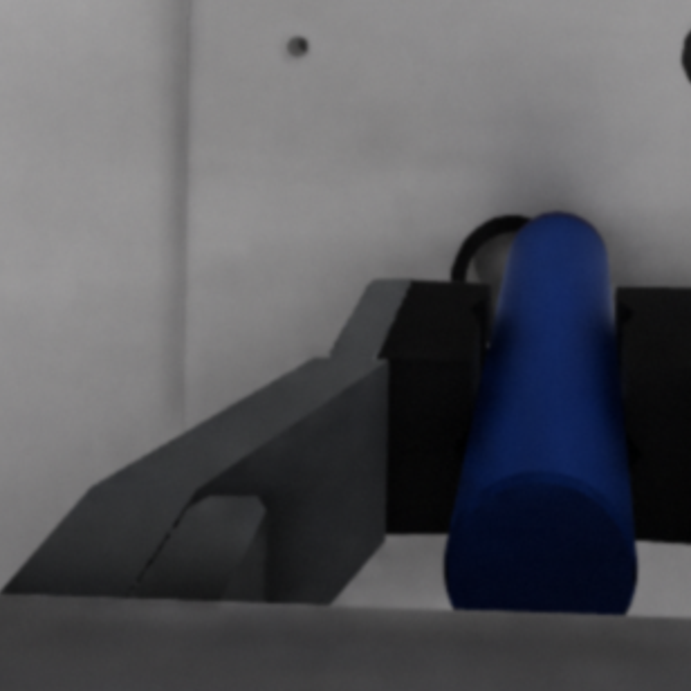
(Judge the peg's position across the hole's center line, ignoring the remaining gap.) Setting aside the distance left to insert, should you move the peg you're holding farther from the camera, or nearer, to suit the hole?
Farther

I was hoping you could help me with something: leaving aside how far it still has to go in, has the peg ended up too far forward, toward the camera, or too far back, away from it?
forward

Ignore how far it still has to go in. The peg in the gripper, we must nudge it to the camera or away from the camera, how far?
Away from the camera, 5 mm.

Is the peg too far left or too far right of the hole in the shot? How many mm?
Right, 6 mm

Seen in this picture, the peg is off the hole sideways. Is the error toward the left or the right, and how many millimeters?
Toward the right, 6 mm
